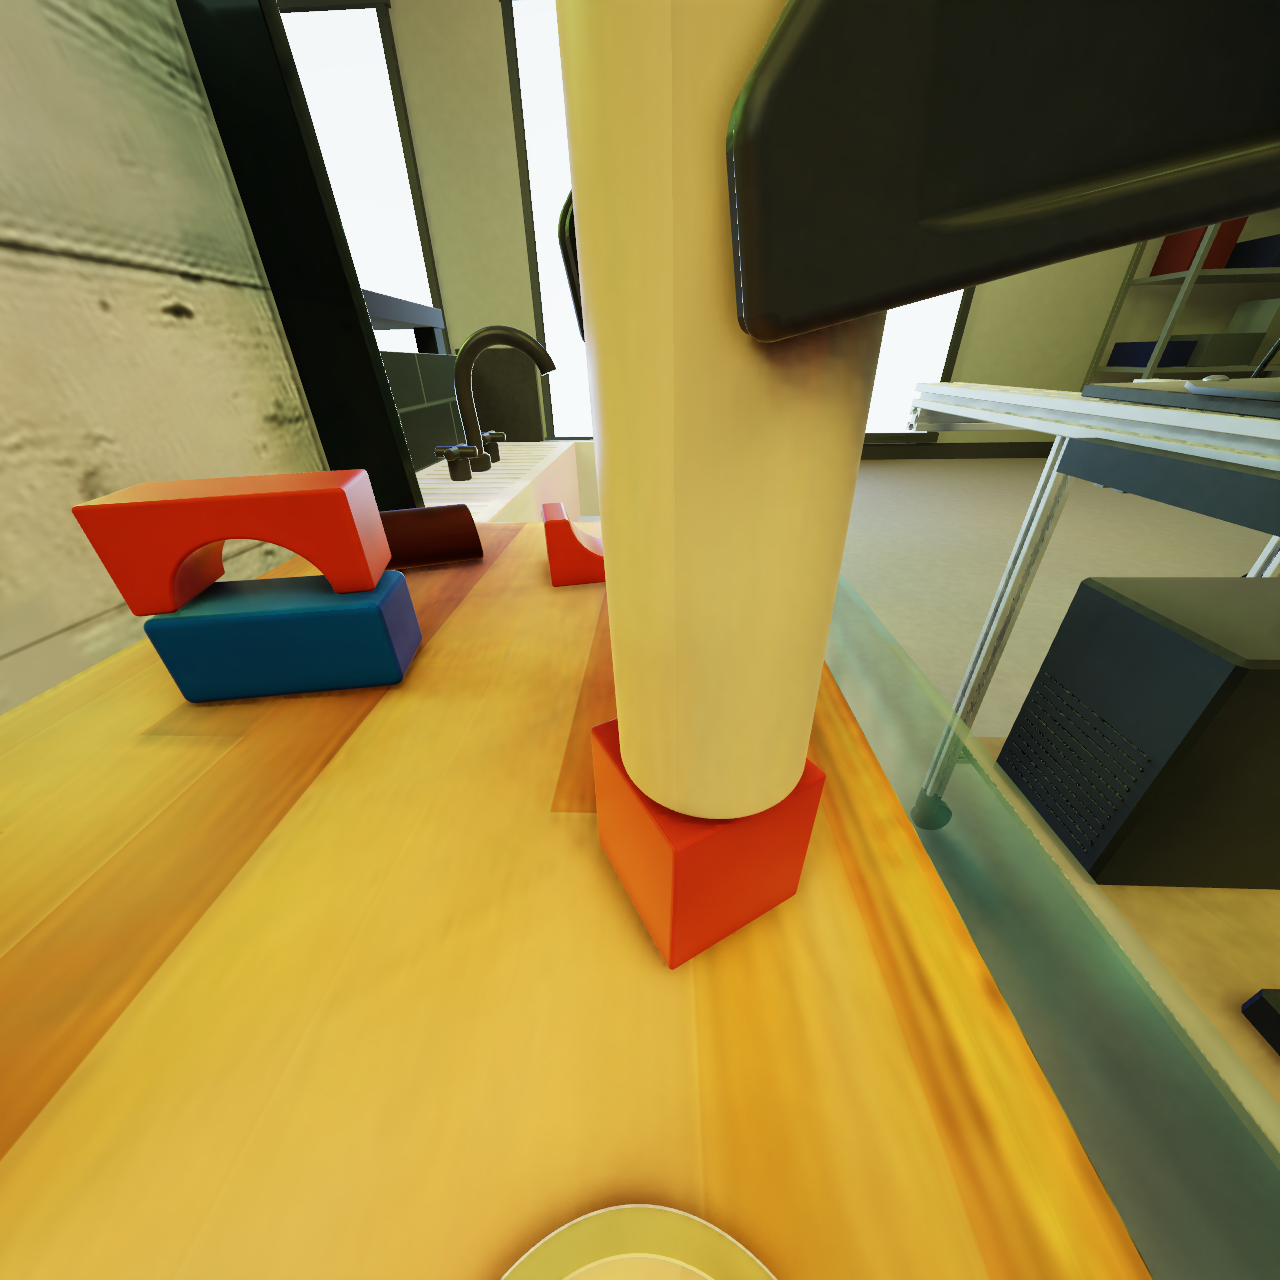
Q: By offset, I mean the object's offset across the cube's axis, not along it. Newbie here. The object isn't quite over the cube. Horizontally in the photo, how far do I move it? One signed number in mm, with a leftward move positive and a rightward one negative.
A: +1 mm
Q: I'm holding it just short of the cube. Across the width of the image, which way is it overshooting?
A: To the right.
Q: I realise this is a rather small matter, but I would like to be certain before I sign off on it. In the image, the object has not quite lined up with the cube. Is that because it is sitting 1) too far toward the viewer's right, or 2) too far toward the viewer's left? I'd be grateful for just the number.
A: 1
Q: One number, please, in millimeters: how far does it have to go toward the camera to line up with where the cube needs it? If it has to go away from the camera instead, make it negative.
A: -2 mm
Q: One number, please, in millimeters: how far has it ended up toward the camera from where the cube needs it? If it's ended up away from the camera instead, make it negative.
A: +2 mm
